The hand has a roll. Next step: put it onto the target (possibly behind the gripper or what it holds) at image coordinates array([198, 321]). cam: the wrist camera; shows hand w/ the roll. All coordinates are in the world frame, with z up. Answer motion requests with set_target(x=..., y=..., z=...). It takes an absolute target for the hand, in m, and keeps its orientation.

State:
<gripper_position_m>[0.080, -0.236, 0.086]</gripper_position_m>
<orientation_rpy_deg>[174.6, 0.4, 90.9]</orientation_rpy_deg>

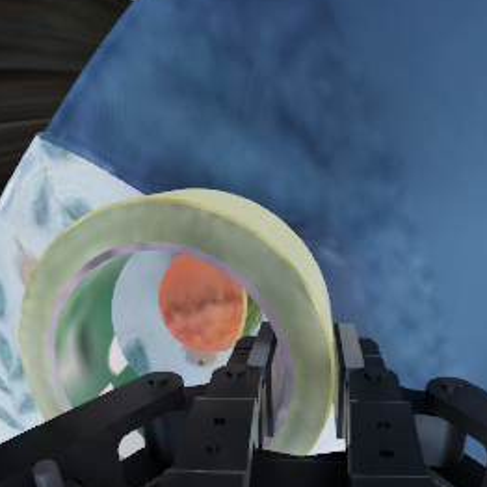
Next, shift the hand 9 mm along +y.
set_target(x=0.080, y=-0.227, z=0.086)

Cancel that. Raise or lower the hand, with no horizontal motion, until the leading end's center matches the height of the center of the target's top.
set_target(x=0.080, y=-0.236, z=0.078)
